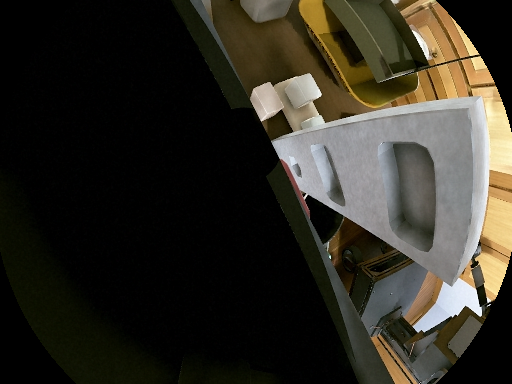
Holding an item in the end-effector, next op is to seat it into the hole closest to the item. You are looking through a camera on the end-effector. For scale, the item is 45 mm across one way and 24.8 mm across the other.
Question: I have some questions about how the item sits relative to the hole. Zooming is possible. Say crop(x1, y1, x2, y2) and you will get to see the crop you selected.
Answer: crop(230, 80, 400, 250)
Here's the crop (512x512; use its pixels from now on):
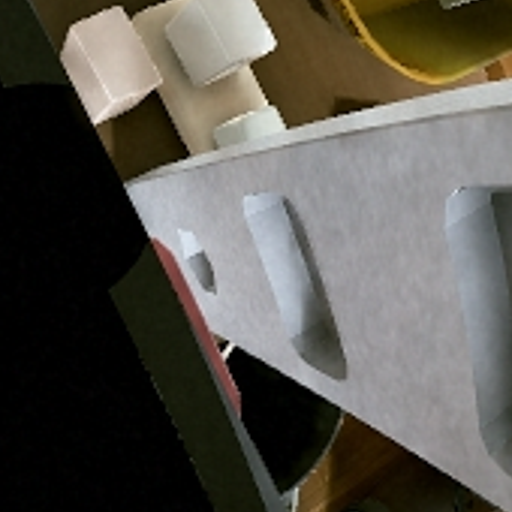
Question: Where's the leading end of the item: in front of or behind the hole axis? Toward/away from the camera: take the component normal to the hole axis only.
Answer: in front
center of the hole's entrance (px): (295, 287)
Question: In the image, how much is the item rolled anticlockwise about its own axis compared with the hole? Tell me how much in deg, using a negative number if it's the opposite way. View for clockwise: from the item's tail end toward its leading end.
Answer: +5
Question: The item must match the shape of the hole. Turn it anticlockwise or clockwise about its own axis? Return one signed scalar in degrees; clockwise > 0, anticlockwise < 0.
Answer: +5
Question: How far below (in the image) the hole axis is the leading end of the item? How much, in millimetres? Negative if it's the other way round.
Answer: -3.1
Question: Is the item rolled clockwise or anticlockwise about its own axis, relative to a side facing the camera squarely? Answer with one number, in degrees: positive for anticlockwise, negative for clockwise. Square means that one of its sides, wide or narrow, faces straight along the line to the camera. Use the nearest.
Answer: -14
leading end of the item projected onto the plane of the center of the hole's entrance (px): (305, 266)
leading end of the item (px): (198, 322)
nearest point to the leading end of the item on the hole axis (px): (195, 339)
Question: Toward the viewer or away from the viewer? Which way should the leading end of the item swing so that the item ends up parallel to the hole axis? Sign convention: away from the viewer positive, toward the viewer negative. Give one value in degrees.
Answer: +1
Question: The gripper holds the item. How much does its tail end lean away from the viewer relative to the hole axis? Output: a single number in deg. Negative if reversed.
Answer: +1
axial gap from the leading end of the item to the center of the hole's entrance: 28.6 mm
